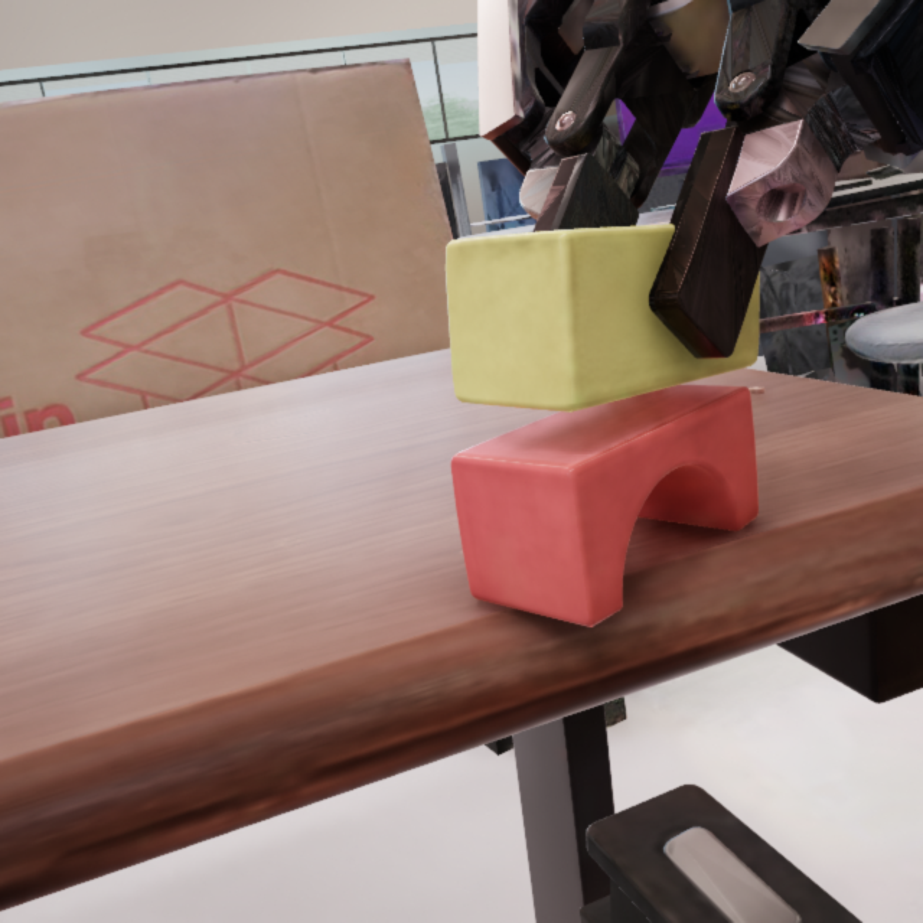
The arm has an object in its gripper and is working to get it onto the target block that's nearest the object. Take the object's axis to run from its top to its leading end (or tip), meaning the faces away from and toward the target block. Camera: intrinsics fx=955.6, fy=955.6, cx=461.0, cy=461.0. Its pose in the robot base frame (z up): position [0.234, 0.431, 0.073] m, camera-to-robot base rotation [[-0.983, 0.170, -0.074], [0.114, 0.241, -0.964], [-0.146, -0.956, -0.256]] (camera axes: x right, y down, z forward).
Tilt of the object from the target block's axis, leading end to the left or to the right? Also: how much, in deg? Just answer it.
Left, 4°
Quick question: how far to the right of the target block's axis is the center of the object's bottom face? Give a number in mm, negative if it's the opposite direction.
1.9
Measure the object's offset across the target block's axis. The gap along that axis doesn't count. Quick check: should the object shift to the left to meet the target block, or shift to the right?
It should shift to the left.
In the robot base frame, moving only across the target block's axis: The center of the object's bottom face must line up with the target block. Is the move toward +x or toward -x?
+x
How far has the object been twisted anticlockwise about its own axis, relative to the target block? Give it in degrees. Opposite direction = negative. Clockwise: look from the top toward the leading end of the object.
-2
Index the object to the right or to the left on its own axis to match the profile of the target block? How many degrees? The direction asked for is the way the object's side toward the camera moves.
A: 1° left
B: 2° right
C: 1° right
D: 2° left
B
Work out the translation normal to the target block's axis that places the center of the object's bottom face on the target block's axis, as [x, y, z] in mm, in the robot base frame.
[2.4, 1.9, 0.0]
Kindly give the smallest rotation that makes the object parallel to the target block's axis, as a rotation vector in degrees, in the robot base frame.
[-2, 4, 0]
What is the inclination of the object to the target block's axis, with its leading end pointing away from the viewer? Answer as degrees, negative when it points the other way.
-3
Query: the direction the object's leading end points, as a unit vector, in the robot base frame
[0.08, 0.04, -1.00]
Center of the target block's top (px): (607, 417)
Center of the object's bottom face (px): (614, 383)
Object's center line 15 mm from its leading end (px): (611, 305)
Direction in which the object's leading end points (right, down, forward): [0.07, 0.97, 0.21]
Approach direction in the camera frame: [0.15, 0.96, 0.26]
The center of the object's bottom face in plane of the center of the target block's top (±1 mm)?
No
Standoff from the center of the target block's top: 6.1 mm
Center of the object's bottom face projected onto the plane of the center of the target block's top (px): (617, 413)
